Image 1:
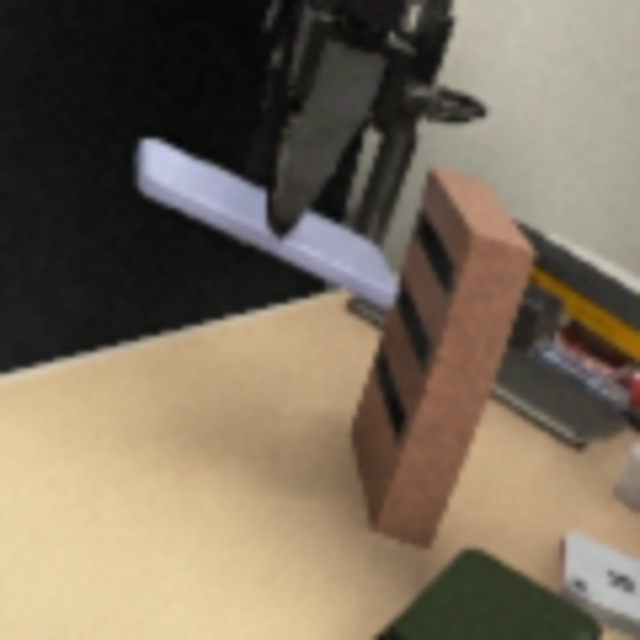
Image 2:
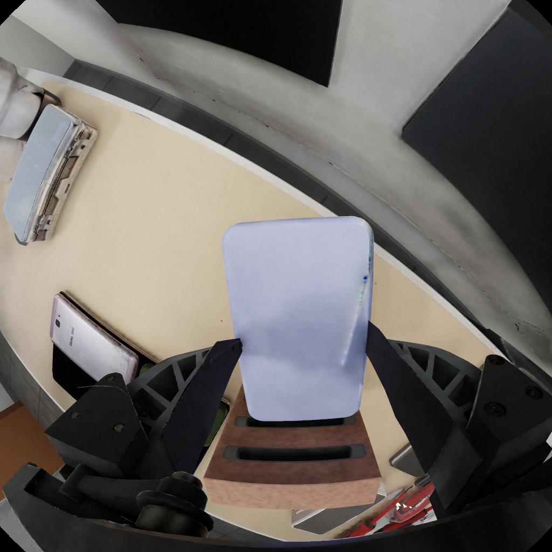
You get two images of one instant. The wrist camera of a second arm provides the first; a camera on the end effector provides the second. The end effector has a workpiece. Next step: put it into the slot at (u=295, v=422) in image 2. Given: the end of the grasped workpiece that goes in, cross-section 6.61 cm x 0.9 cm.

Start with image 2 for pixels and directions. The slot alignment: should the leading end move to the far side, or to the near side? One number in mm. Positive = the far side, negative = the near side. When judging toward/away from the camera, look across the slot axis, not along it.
13
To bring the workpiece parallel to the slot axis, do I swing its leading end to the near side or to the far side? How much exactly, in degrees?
10 deg to the near side
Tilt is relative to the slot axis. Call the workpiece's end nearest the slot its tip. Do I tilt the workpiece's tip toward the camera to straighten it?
Yes.
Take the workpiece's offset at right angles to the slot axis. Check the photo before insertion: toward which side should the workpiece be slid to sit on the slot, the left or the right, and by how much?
The left, 6 mm
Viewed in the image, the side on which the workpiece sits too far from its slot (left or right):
Right
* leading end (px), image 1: x=386, y=278
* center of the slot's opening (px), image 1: x=412, y=322
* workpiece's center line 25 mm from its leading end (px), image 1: x=334, y=252
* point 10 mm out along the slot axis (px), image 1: x=390, y=315
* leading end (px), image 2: x=304, y=416
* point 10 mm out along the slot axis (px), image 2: x=294, y=411
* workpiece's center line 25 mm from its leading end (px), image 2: x=303, y=387
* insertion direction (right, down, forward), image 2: [0.06, 0.99, 0.11]
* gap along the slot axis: 15 mm
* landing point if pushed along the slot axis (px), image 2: x=304, y=434
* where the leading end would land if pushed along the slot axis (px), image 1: x=418, y=288
